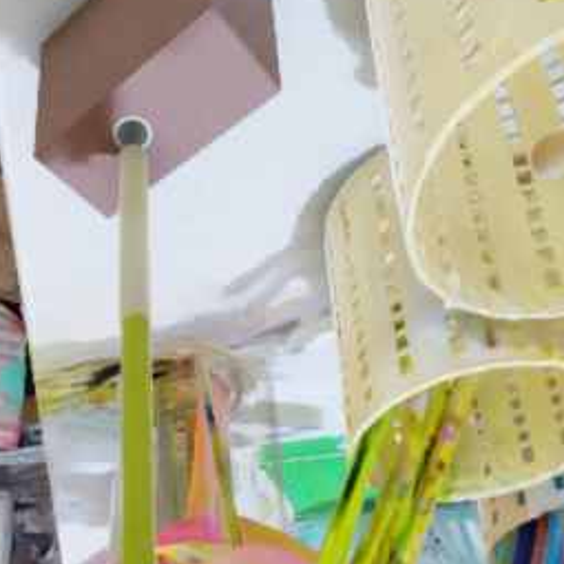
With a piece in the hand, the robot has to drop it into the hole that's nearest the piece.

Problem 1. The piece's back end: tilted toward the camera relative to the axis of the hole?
Yes

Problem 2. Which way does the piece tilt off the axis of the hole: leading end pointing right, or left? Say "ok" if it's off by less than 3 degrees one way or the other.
ok

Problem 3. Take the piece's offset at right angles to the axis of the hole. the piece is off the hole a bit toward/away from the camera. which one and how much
away, 3.3 mm

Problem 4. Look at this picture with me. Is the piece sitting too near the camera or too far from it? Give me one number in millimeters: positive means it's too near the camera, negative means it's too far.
-3.3 mm
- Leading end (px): (133, 153)
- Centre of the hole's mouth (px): (132, 134)
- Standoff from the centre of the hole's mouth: 3.1 mm
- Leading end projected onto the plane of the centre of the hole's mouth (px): (133, 144)
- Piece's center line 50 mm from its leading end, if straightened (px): (132, 295)
